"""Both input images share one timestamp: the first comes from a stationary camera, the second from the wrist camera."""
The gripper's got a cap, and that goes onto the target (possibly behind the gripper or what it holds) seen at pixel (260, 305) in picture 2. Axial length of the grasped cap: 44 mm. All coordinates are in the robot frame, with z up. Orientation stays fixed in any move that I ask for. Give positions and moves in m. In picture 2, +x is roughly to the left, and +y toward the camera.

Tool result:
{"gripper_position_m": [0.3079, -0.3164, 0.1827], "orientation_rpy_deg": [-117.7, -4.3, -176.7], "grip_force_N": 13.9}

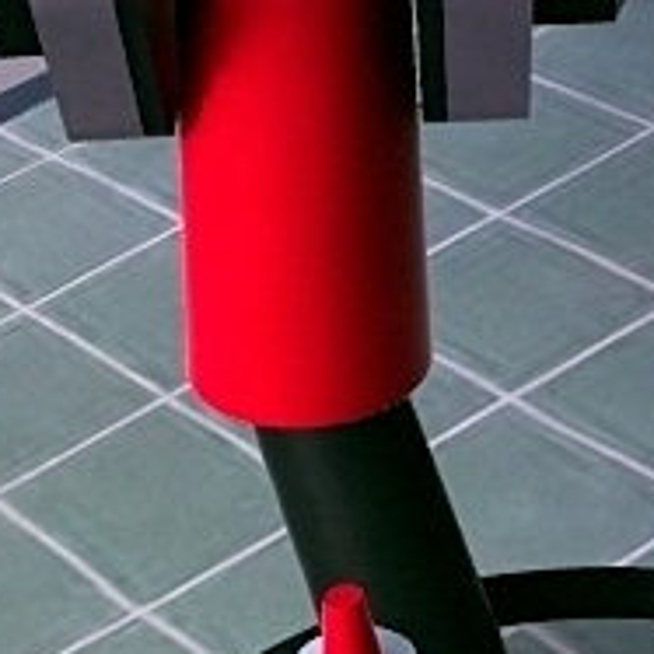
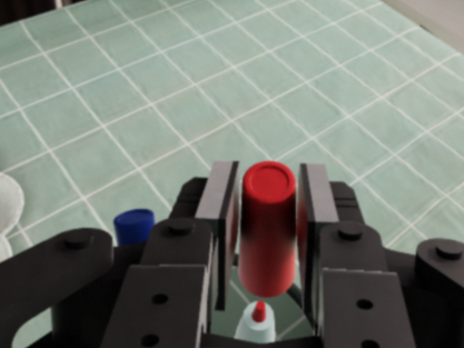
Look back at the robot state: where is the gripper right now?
[0.3079, -0.3164, 0.1827]
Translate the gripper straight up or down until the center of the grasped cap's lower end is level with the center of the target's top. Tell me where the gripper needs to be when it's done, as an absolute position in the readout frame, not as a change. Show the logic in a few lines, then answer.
Now at [0.3079, -0.3164, 0.1827]
Move by [0.0000, 0.0000, -0.0211]
x: 0.3079 + 0.0000 = 0.3079
y: -0.3164 + 0.0000 = -0.3164
z: 0.1827 - 0.0211 = 0.1616
So: [0.3079, -0.3164, 0.1616]
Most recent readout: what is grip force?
13.9 N
